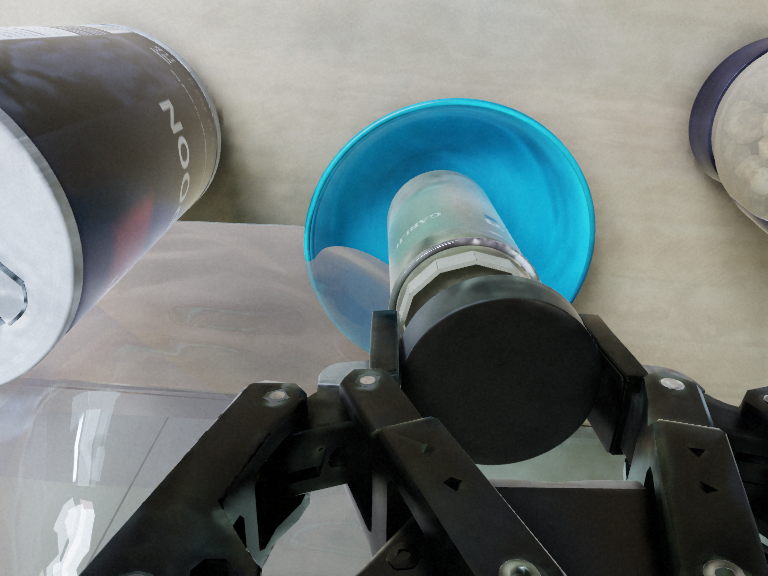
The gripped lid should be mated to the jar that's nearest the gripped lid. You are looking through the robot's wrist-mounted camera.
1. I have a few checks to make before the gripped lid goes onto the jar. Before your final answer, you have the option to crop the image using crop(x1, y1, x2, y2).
crop(300, 180, 610, 490)
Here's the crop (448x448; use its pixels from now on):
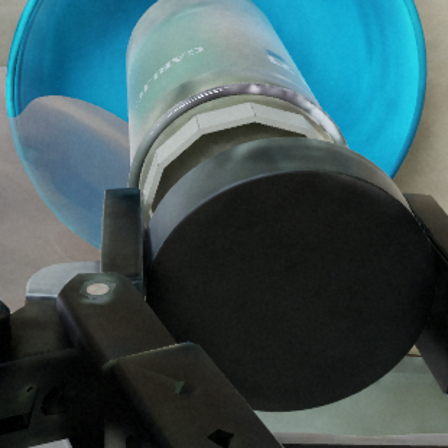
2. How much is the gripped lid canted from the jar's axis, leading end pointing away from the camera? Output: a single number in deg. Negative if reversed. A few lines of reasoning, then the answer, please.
If it were straight, the gripped lid would be seen about 34° from end-on
It's seen about 34° from end-on
Its back end leans 34 - 34 = 0°
Final answer: 0
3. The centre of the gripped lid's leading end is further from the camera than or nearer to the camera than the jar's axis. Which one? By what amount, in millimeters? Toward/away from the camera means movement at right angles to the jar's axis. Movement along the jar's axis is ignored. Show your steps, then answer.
Leading end at (277, 261), jar at (247, 212)
Gap along the axis ≈ 24.3 mm
Pushed straight on, it lands at (256, 199)
Its miss has a component of 10.5 px nearer to the camera
Scale that way ≈ 4.17 px/mm
Offset = 10.5 / 4.17 = 2.5 mm
Final answer: 2.5 mm nearer
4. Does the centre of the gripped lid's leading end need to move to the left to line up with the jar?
Yes
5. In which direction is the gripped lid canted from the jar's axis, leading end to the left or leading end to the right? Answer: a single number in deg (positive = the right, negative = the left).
0
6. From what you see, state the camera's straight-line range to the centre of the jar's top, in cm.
18.1 cm
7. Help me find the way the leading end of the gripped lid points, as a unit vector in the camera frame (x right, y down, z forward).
[-0.01, -0.43, 0.90]
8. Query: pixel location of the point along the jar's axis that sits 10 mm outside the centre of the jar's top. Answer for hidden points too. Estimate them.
(254, 237)
